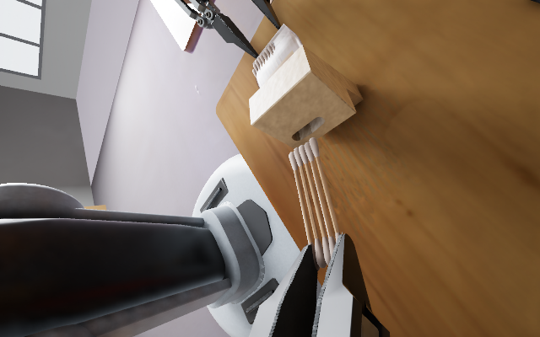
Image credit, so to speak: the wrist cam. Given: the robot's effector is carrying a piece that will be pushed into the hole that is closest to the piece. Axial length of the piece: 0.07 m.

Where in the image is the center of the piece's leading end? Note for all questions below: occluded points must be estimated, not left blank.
[302, 144]
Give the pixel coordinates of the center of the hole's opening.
[308, 129]
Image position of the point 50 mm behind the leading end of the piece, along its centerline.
[321, 225]
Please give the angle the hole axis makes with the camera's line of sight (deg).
49°
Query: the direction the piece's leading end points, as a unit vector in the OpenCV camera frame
[-0.12, -0.87, 0.48]
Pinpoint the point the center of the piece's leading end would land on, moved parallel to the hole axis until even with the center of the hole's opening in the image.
[298, 129]
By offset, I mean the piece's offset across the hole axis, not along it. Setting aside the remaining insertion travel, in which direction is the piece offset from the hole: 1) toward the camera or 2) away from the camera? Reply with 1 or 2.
1
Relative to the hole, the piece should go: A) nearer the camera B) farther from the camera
B
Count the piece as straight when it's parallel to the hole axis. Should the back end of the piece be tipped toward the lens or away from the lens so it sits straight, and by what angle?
Toward the lens, 5°
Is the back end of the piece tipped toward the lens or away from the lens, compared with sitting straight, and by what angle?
Away from the lens, 5°
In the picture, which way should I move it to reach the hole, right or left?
right
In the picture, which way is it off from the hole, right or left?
left
